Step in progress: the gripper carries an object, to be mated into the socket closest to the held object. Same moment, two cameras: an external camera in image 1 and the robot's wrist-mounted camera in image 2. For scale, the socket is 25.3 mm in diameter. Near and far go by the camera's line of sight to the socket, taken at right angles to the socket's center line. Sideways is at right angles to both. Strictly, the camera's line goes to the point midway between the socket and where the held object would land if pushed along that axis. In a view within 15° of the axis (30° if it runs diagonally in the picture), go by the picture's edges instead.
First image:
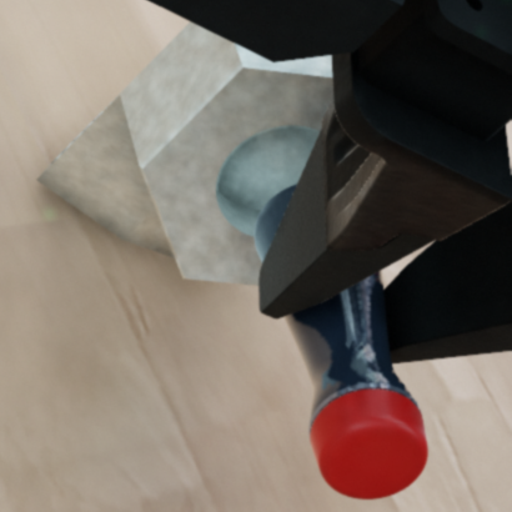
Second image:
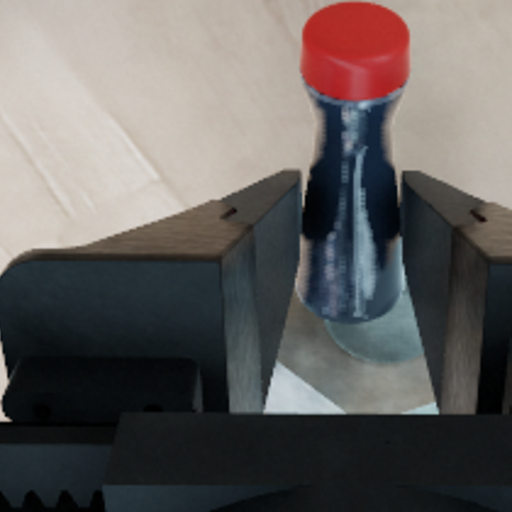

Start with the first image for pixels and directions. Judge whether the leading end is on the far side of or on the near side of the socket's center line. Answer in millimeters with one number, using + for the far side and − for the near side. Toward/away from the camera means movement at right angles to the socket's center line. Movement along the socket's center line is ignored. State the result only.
+7.4
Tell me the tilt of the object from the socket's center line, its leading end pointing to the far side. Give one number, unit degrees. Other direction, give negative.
-2
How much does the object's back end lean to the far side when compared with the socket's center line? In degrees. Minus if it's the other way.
+2
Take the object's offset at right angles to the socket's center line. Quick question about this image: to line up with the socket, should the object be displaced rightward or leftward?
It should be displaced leftward.
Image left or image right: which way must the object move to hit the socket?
Image left
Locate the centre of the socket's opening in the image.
[283, 183]
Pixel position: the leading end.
[313, 226]
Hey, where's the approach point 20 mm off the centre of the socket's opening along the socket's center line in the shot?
[305, 244]
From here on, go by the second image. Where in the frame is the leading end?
[349, 283]
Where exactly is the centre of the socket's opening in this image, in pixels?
[384, 310]
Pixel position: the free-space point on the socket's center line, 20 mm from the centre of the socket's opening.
[387, 250]
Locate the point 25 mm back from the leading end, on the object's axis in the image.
[351, 195]
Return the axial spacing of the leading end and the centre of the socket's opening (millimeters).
5.8
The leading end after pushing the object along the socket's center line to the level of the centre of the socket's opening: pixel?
[349, 300]
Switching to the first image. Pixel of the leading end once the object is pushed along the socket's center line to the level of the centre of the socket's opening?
[306, 209]
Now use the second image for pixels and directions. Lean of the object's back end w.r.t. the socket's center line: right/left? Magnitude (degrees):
1 deg right
